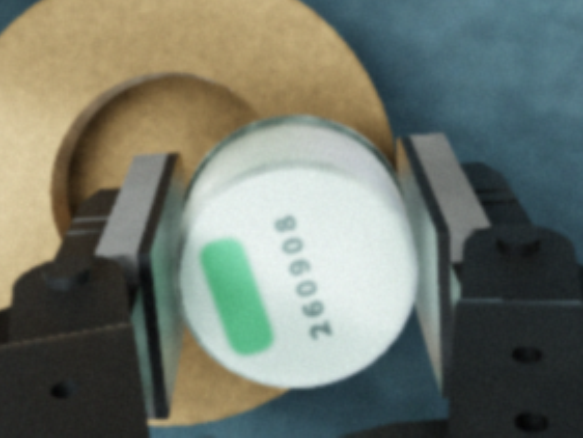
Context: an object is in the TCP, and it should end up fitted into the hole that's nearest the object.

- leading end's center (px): (294, 221)
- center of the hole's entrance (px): (168, 189)
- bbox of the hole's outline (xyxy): [51, 73, 284, 307]
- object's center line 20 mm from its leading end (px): (296, 279)
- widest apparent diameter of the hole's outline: 237 px
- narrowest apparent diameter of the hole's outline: 232 px
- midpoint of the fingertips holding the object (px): (294, 220)
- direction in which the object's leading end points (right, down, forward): [-0.02, -0.21, 0.98]
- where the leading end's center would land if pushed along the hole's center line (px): (293, 218)

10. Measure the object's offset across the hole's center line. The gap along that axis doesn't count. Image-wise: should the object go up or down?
Up

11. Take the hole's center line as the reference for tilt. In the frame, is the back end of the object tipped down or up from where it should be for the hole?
down

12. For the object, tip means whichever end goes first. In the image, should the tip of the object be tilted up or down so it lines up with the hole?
down

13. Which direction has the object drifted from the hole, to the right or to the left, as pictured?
It has drifted to the right.

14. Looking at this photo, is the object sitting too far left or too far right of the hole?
It's sitting too far right.
